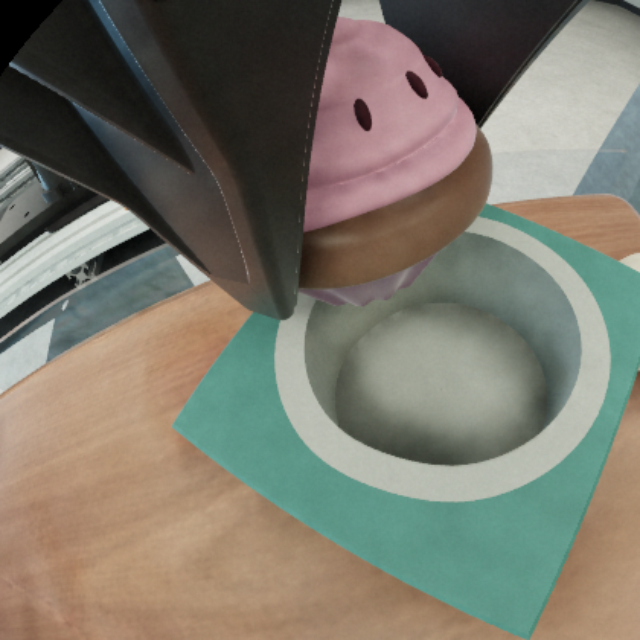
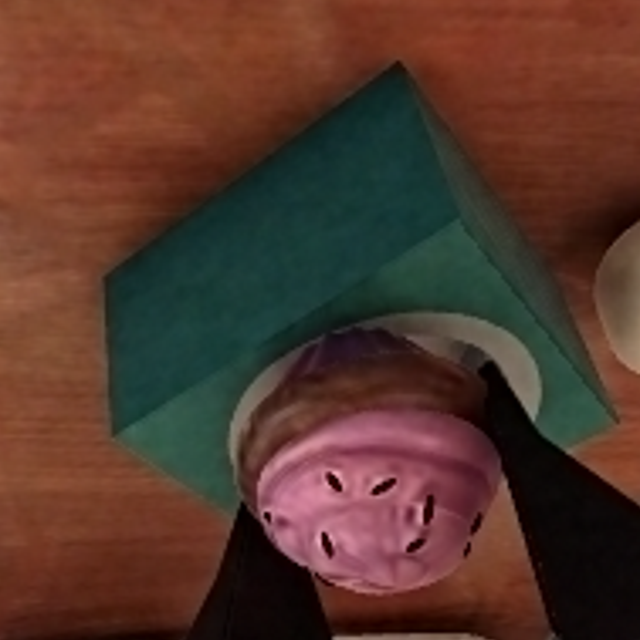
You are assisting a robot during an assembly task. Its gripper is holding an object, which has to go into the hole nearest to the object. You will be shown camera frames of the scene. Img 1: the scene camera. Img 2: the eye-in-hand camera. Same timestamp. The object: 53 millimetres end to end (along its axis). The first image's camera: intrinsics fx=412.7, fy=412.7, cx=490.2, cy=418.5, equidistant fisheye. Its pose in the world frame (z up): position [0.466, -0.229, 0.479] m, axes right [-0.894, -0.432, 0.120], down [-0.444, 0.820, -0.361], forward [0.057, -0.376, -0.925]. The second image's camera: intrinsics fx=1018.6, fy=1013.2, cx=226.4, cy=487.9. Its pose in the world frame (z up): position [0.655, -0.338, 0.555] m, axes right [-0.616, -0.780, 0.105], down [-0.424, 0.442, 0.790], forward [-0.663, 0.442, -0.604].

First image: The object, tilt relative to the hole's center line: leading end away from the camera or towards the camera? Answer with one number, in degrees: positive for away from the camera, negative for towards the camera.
-1

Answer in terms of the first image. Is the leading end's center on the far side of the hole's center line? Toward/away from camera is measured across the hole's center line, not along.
Yes

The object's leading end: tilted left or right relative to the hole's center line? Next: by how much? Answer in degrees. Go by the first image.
3° right

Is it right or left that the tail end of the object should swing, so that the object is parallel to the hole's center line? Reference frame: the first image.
Right

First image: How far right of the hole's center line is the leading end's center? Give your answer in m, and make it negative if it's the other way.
-0.0150

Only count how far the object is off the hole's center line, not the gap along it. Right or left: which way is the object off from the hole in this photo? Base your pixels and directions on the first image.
It's off to the left.
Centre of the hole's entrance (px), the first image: (443, 326)
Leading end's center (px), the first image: (365, 260)
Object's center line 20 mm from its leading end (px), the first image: (348, 188)
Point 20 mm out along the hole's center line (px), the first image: (446, 259)
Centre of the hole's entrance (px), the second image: (384, 427)
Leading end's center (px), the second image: (353, 372)
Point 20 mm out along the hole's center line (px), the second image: (402, 497)
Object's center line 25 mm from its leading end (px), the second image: (371, 464)
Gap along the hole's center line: 0.0027 m
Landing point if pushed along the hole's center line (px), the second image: (350, 363)
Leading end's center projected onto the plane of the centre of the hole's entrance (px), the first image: (366, 268)
